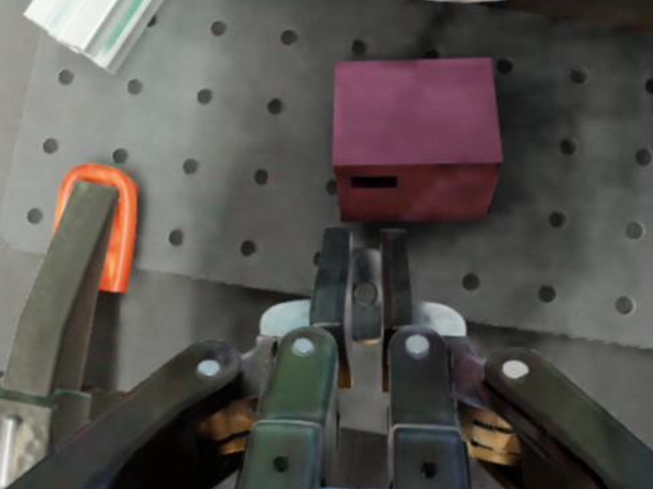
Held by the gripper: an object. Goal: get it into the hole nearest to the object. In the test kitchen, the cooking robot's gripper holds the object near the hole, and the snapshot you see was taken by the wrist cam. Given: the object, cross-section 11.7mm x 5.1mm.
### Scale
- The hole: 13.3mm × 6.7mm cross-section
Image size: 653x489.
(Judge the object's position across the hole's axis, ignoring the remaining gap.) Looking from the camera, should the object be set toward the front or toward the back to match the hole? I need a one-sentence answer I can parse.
It should be set toward the front.
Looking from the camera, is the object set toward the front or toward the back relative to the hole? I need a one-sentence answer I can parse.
It is set toward the back.
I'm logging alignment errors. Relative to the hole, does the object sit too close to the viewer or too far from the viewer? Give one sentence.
It sits too far from the viewer.
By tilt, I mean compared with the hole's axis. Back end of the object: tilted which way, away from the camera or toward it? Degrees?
Away from the camera, 8°
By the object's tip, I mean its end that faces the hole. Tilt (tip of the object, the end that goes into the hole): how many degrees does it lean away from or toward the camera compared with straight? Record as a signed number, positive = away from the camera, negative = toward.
-8°
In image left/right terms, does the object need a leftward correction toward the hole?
No
